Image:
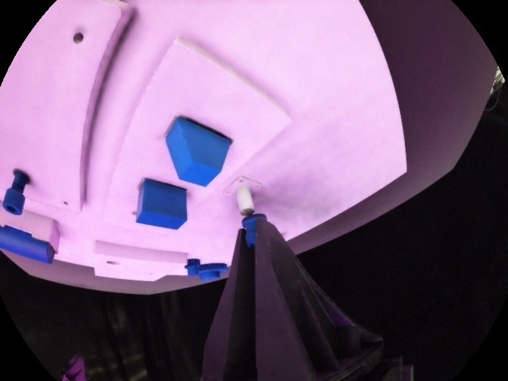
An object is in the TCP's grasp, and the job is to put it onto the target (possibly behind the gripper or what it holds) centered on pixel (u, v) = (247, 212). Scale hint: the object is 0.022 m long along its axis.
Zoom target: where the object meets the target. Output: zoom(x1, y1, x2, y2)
zoom(210, 160, 310, 260)
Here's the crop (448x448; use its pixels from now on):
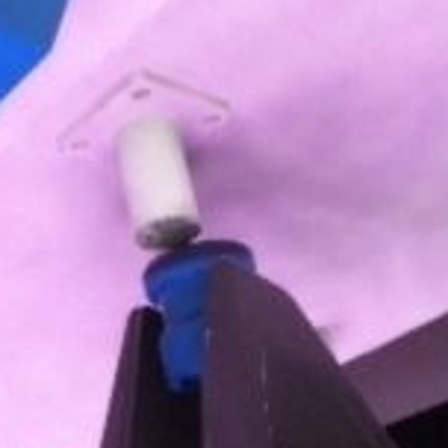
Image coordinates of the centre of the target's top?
[168, 236]
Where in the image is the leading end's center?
[196, 263]
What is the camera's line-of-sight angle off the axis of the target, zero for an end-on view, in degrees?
64.8 deg
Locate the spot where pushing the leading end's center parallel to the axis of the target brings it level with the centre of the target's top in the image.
[191, 241]
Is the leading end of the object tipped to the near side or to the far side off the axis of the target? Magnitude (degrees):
near side, 1.0 deg
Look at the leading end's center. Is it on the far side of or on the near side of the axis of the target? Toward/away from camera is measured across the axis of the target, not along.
far side
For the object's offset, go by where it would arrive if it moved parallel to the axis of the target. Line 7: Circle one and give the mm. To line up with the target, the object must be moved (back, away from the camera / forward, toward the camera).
Forward, toward the camera, 3.0 mm
